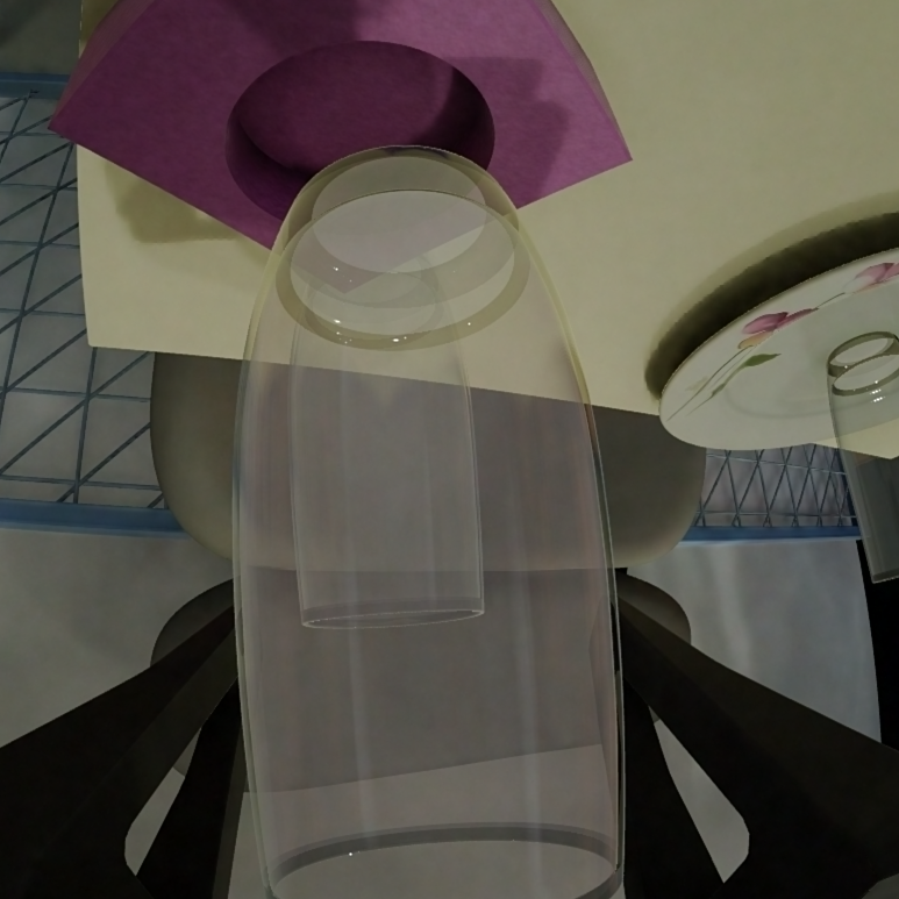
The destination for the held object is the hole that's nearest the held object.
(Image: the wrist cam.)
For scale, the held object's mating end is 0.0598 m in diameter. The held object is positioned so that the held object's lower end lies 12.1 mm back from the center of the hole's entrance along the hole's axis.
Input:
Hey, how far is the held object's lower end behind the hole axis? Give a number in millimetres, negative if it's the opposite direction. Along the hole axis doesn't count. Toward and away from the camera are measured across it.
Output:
11.9

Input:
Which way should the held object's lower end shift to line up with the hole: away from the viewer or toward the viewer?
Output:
toward

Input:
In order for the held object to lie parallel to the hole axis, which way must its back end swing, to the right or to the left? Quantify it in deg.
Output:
right, 1°

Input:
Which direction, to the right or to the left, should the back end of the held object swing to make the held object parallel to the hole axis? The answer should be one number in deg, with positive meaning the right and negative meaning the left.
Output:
1

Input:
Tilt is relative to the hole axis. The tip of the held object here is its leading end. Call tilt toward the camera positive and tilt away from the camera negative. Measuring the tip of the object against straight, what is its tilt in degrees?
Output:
-2°
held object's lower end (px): (399, 220)
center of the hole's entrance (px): (359, 151)
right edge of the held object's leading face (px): (504, 217)
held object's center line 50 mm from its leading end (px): (413, 415)
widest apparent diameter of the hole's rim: 271 px
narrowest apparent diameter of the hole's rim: 193 px
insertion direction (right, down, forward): [-0.07, -0.95, 0.31]
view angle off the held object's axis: 47°
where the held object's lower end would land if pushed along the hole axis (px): (396, 184)
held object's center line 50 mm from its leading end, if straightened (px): (415, 418)
